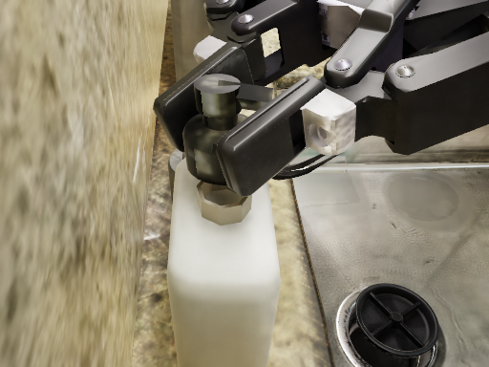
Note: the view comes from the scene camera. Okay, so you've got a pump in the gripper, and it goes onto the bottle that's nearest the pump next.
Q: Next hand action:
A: Swing the pump's tail end 4° right and 6° closer to the camera, pivoting on its bottom. Then guide it straight on.
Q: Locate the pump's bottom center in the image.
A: (224, 165)
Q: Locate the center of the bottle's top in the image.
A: (224, 188)
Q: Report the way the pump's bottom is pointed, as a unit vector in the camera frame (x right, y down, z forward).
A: [0.05, 0.78, 0.62]
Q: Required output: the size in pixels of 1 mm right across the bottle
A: 2.8
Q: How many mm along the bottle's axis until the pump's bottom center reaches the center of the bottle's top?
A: 10.6 mm
